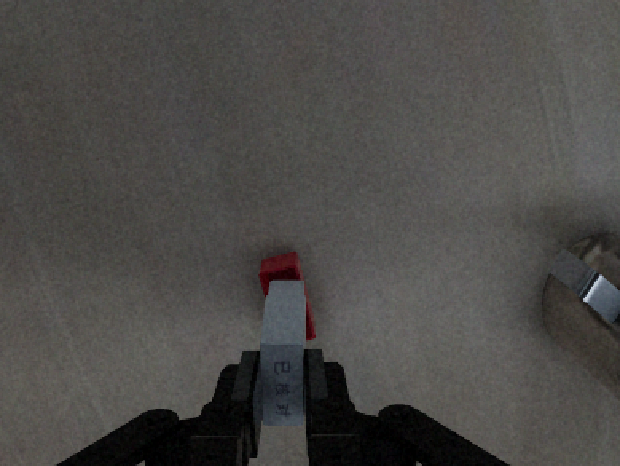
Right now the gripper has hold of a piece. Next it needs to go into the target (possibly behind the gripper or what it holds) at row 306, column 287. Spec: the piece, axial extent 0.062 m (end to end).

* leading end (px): [287, 316]
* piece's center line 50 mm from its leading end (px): [283, 370]
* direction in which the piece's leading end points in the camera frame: [0.05, -0.22, 0.98]
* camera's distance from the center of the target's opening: 25.4 cm
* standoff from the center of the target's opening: 3.6 mm
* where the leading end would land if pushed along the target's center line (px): [288, 313]
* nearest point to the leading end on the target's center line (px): [287, 309]
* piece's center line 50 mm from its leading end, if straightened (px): [284, 370]
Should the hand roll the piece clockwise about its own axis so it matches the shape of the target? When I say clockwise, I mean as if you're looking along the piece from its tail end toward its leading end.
no
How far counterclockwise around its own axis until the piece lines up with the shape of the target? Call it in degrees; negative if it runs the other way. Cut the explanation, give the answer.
+13
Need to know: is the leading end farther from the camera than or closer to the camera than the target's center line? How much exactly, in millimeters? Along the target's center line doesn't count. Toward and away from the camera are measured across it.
farther, 3.3 mm
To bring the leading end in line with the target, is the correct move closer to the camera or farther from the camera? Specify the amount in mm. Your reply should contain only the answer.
closer, 3.3 mm
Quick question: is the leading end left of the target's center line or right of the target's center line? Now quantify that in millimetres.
right, 0.4 mm
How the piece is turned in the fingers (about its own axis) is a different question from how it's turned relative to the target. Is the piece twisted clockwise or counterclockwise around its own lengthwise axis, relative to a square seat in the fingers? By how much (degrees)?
clockwise, 1°
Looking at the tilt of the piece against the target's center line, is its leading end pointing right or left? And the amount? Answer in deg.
0°
